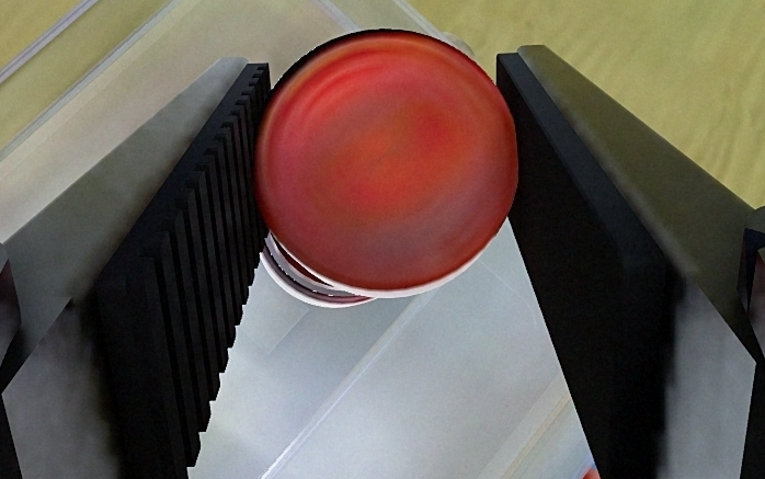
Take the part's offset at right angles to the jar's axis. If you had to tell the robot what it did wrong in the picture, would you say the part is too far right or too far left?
I'd say it's too far right.
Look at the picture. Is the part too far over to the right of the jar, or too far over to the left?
right
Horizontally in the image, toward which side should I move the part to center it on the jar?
The left.
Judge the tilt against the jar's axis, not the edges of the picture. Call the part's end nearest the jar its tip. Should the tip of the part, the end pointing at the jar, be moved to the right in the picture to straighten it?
No
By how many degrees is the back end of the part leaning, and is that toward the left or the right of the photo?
10°, toward the left.
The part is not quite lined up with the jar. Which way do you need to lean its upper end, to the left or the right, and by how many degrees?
To the right, 10°
